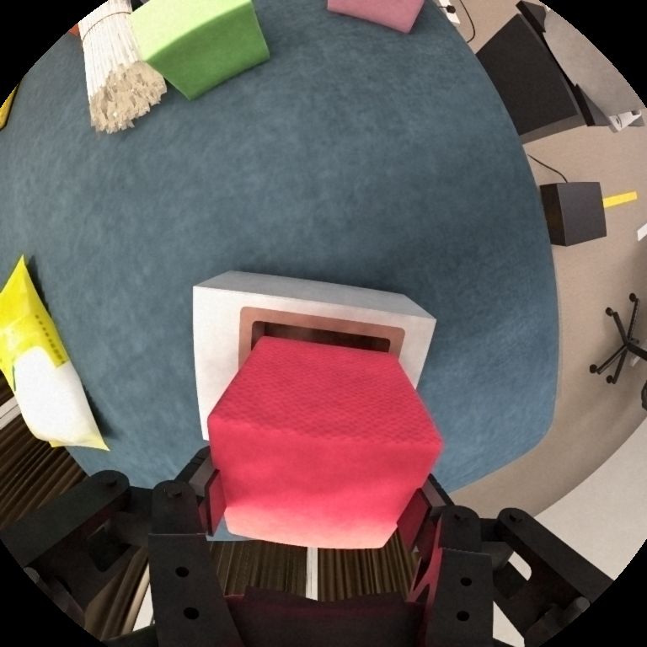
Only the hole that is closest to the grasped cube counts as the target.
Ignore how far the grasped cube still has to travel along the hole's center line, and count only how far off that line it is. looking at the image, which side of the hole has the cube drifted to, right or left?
right
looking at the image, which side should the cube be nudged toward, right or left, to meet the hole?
left
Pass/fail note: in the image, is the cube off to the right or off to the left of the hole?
Off to the right
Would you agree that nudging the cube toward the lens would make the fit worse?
No
